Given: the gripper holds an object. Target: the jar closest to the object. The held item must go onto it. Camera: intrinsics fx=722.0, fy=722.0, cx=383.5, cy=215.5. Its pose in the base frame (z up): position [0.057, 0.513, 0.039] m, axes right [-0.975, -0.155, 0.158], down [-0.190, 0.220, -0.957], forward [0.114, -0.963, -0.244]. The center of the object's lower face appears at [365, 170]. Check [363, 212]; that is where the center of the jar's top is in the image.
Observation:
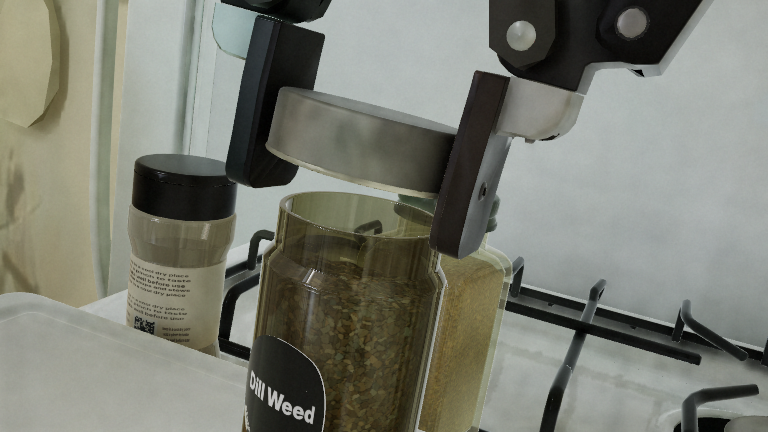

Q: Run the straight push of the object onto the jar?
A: Not yet. Swing the object's top 5° left and 3° toward the camera, pivoting on its bottom. Move the object 1.1 mm right and 4.1 mm away from the camera. Then push it straight on.
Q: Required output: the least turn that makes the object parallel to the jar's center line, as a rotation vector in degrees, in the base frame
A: [-4, 5, 0]
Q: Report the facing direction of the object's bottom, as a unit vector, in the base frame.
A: [0.08, 0.06, -0.99]
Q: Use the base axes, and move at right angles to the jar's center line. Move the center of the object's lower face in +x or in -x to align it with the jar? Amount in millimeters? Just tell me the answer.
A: -x, 0.5 mm
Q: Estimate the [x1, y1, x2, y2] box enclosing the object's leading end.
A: [264, 143, 463, 200]
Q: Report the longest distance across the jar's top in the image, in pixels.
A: 170 px
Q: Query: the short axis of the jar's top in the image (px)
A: 42 px
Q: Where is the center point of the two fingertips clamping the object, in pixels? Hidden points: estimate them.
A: [350, 220]
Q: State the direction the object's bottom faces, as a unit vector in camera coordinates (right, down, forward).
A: [-0.25, 0.95, 0.19]
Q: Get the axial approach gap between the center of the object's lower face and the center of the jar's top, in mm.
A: 10.7 mm
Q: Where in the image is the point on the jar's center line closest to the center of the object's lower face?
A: [370, 167]
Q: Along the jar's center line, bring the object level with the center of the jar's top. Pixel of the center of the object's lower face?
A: [358, 216]
